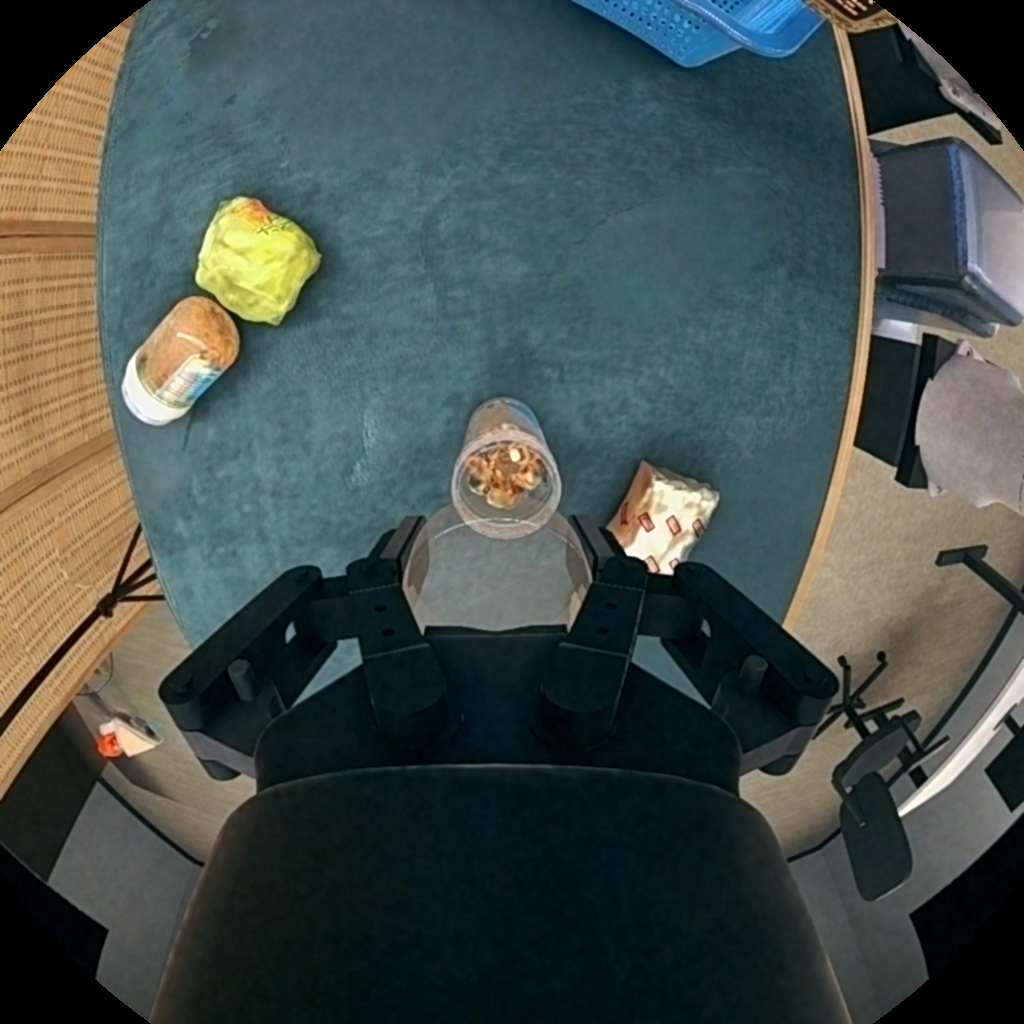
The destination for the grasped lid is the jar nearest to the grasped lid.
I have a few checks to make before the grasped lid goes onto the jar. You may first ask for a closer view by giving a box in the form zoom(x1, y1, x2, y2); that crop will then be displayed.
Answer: zoom(290, 360, 630, 700)
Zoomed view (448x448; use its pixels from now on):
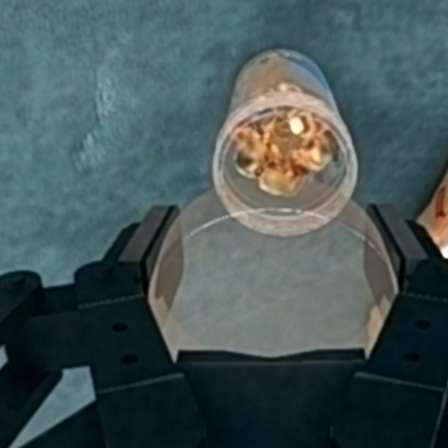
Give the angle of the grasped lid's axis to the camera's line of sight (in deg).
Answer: 34
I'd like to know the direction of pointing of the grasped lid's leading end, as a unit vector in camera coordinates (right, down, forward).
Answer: [-0.04, -0.44, 0.90]
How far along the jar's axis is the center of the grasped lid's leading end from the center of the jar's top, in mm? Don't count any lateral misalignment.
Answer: 86.3 mm
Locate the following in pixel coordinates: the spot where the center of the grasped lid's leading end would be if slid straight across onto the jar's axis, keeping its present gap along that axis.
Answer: (292, 310)
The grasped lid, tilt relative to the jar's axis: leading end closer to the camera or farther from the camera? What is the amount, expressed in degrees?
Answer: 0 degrees
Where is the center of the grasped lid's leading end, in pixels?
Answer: (273, 280)
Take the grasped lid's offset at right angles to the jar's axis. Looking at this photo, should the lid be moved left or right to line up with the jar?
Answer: It should be moved right.
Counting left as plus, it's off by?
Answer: 4.4 mm
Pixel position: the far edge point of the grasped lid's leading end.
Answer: (277, 365)
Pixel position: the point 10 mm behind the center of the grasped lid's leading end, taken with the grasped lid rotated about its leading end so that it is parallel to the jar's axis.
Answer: (273, 305)
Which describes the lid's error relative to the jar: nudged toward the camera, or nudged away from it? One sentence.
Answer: It's nudged toward the camera.
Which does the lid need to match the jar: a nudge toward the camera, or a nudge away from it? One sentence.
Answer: It needs a nudge away from the camera.
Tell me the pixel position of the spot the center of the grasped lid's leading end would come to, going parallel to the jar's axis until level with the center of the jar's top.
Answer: (272, 150)
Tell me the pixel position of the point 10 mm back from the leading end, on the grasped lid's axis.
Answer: (273, 305)
